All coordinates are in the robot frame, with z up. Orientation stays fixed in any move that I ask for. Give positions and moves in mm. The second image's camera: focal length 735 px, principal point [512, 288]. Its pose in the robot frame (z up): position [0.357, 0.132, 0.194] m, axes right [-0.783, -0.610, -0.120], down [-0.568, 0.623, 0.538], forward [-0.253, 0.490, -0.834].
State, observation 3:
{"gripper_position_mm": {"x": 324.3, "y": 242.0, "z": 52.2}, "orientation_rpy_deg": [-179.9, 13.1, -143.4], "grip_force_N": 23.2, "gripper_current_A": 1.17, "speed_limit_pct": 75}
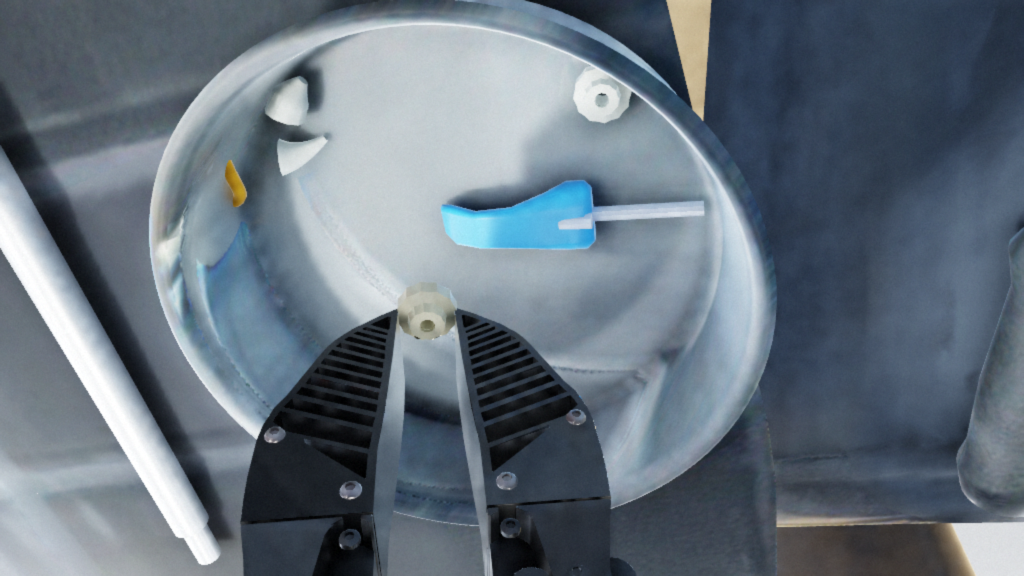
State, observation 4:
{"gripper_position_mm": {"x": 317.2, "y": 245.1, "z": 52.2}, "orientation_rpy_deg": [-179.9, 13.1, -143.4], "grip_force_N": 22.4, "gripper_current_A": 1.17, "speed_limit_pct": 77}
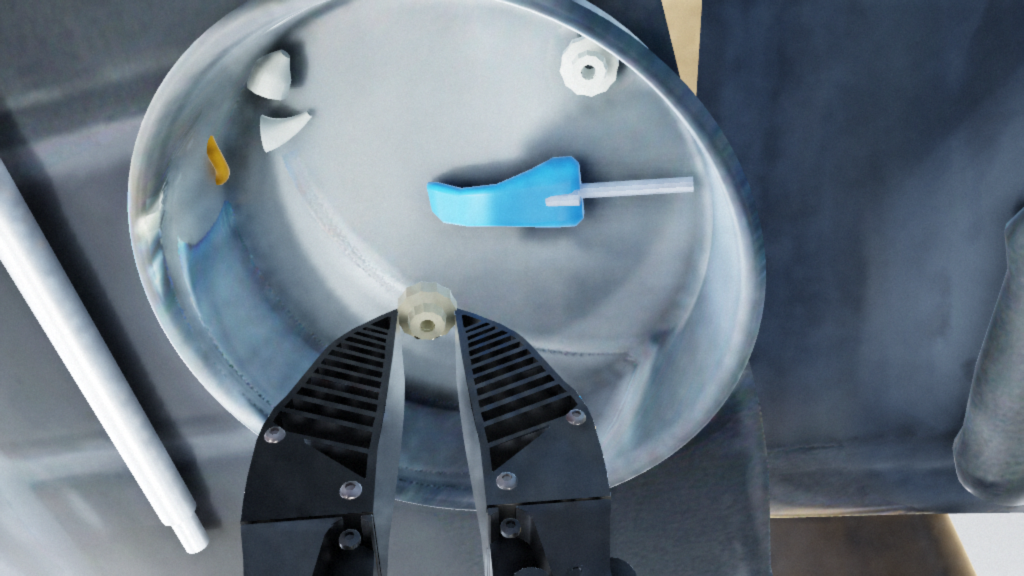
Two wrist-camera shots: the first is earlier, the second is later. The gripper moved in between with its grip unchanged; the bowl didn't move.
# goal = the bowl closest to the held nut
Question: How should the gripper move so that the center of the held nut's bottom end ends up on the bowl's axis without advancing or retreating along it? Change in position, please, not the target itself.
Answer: {"x": -1.4, "y": 0.2, "z": 0.0}
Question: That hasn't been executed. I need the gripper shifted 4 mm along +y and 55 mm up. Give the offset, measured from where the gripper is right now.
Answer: {"x": 0.0, "y": 4.0, "z": 55.0}
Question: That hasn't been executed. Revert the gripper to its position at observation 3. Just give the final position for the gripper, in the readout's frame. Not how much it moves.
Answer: {"x": 324.3, "y": 242.0, "z": 52.2}
